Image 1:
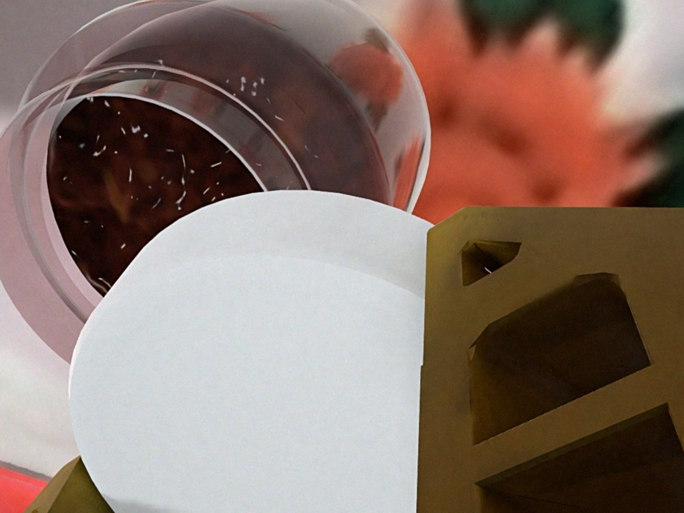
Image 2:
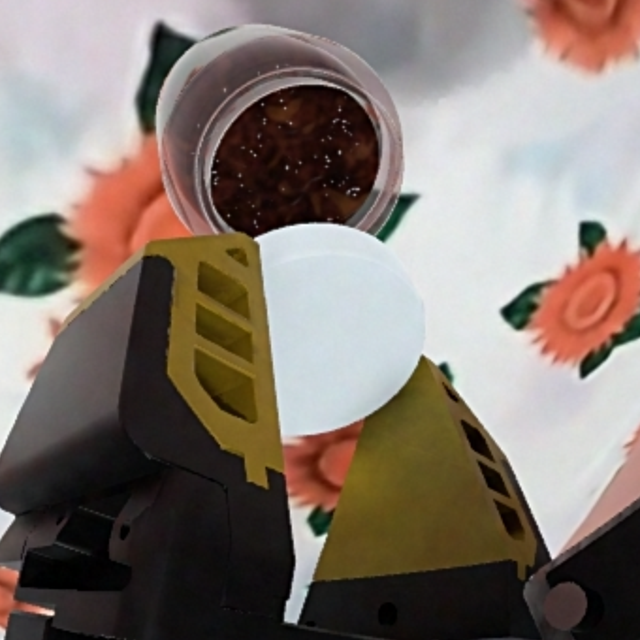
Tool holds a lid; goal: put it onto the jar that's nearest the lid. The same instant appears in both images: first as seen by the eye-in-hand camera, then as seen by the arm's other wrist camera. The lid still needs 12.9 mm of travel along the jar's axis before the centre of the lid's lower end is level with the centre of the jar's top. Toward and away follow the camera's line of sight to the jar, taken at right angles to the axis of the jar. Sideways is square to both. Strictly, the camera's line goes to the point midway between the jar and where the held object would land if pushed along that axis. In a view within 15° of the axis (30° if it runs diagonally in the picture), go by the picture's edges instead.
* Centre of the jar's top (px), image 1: (134, 259)
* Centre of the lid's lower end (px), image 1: (322, 399)
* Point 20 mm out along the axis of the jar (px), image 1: (49, 329)
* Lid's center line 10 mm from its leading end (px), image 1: (303, 458)
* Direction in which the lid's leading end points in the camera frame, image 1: [0.19, -0.50, 0.85]
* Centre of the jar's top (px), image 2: (307, 180)
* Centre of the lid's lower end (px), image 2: (305, 325)
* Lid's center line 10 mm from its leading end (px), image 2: (313, 351)
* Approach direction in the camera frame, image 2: [-0.28, -0.56, 0.78]
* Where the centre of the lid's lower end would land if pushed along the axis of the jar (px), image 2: (291, 299)
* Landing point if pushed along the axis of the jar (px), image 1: (348, 344)
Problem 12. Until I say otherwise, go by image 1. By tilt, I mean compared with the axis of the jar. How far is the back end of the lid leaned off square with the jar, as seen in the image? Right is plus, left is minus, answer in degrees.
6°
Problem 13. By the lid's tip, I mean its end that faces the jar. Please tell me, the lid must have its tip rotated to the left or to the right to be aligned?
To the right.
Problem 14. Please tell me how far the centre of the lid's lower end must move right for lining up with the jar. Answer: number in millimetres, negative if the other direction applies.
-31
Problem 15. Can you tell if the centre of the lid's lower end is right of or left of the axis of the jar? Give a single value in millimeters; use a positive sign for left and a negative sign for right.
-31
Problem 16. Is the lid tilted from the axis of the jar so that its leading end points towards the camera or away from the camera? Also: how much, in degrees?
Towards, 2 deg
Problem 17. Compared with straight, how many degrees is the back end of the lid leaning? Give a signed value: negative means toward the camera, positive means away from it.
+2°
